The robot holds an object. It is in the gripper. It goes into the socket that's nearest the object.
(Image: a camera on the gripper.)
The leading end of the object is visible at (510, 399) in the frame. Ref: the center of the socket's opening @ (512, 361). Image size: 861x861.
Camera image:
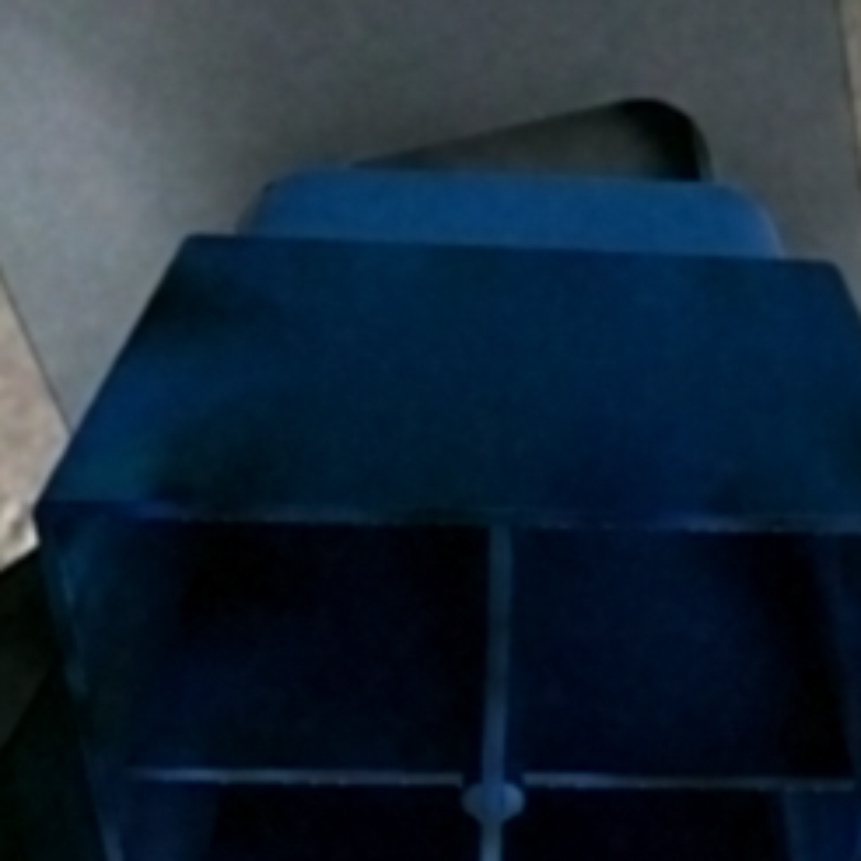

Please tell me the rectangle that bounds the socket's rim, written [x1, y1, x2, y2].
[212, 82, 776, 596]
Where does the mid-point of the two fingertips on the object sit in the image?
(502, 591)
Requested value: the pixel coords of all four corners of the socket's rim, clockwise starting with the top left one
(212, 195), (696, 82), (776, 508), (357, 596)
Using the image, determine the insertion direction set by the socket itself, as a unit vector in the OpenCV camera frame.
[-0.03, -0.37, 0.93]
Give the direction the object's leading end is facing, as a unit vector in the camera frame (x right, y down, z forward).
[-0.01, -0.48, 0.88]
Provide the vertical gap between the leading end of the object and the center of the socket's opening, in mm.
10.0
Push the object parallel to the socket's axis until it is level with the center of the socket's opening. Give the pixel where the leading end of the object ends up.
(510, 362)
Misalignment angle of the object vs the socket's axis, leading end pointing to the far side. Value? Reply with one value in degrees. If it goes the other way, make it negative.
-7
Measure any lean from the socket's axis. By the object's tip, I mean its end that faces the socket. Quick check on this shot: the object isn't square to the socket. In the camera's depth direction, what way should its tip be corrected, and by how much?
Away from the camera, 7°
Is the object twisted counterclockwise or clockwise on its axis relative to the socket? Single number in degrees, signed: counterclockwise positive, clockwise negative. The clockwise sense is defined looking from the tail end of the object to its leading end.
-16
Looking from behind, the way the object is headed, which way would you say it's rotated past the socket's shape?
Clockwise.
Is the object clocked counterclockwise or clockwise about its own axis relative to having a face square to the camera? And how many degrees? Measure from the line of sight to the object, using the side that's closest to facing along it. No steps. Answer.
0°
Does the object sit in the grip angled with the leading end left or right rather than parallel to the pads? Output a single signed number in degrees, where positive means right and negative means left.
0
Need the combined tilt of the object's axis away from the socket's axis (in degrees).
7
